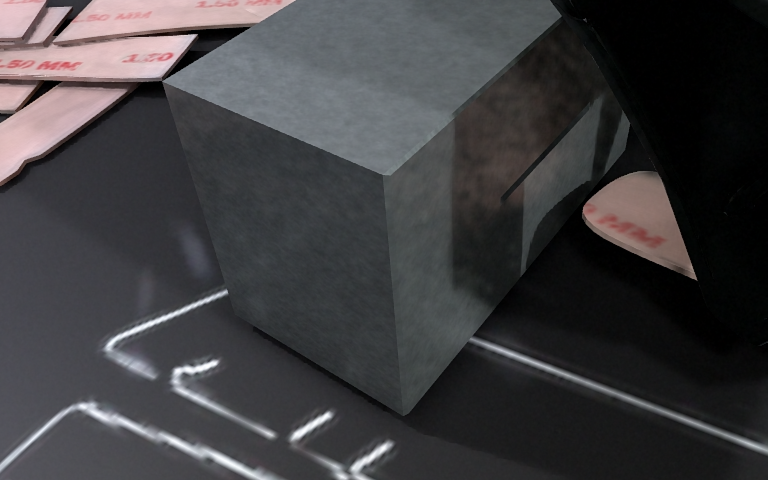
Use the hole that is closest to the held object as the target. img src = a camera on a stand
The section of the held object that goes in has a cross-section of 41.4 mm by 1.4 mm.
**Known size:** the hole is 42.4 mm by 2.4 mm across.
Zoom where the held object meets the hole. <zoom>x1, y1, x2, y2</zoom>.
<zoom>380, 40, 690, 350</zoom>
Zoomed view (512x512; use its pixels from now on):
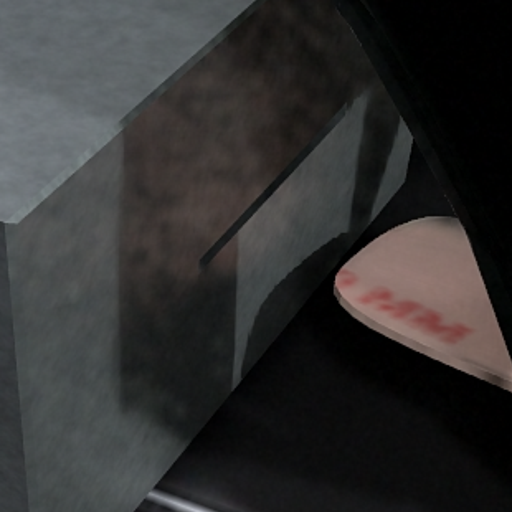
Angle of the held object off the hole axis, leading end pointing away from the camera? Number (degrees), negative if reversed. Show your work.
If it were straight, the held object would be seen about 75° from end-on
It's seen about 72° from end-on
Its rear end leans 75 - 72 = 3° closer to the camera, so its leading end points farther from the camera
So: 3
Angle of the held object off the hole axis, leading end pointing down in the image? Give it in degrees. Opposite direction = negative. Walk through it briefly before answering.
Leading end at (364, 250)
10 mm back along its center line: (426, 272)
If it were straight, that would be at (427, 274)
The difference has a component of 1.2 px up in the image
At about 6.85 px/mm, that's 1.2 / 6.85 = 0.2 mm
Its rear end leans asin(0.2 / 10) = 1° that way, so its leading end points down in the image
So: 1
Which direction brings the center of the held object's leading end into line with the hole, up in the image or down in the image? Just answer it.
Up
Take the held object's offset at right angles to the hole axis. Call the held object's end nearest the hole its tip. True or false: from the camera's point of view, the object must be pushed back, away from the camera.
False
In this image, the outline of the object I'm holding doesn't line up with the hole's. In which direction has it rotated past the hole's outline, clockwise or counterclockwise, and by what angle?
Clockwise, 12°.
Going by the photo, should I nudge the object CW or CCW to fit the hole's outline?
Nudge it 12° CCW.
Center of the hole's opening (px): (277, 182)
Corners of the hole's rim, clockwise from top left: (346, 102), (344, 115), (198, 274), (199, 260)
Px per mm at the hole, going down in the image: 7.3
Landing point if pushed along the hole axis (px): (310, 230)
